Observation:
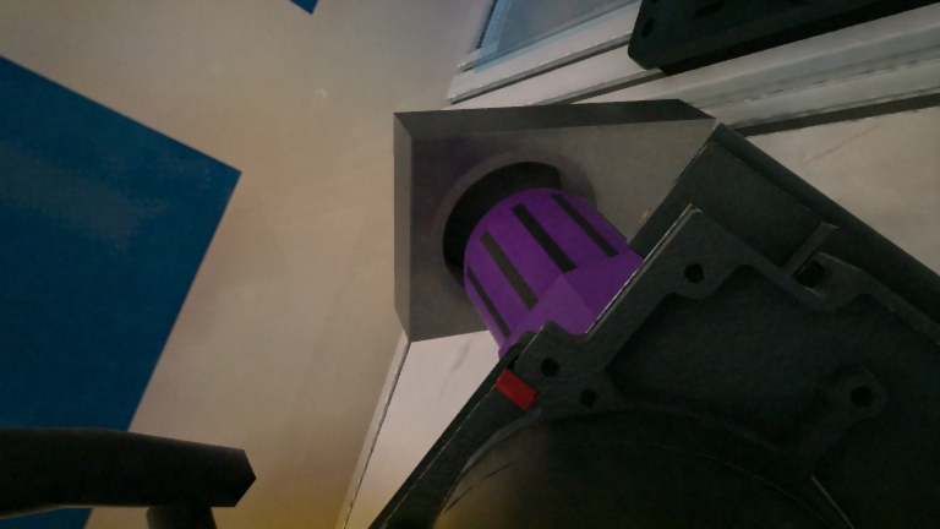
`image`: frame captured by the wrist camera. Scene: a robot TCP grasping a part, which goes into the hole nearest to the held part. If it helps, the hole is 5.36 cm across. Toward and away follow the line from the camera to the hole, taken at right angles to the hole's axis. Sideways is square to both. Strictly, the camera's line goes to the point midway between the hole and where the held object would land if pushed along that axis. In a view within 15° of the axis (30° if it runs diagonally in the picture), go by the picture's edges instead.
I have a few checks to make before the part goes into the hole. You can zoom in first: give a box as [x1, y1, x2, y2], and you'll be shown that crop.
[380, 70, 680, 370]
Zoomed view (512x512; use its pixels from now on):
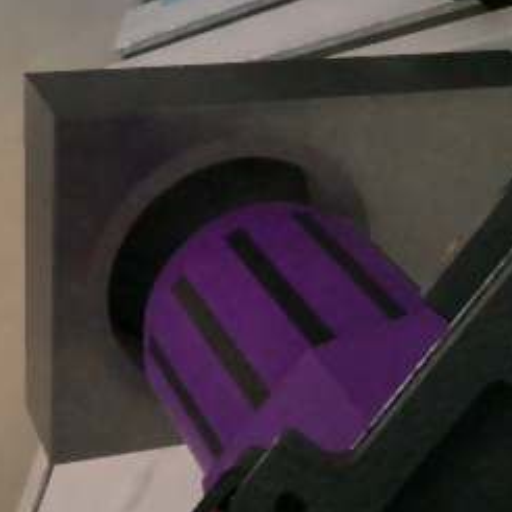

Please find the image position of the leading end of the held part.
(250, 303)

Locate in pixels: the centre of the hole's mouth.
(232, 280)

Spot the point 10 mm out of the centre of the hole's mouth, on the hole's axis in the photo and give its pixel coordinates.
(251, 304)

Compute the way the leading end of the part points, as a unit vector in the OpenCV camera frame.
[-0.35, -0.54, 0.77]

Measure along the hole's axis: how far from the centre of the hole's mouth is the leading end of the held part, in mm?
3.9 mm

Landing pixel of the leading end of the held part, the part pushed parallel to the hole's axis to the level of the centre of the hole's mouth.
(242, 294)

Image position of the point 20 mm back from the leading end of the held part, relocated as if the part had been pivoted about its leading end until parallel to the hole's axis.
(291, 354)

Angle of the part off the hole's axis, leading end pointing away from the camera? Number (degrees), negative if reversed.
-3.6

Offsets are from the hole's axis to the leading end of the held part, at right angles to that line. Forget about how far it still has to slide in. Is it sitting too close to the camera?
No

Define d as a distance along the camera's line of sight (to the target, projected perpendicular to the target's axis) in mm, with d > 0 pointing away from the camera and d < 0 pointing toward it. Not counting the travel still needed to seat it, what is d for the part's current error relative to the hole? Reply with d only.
4.4
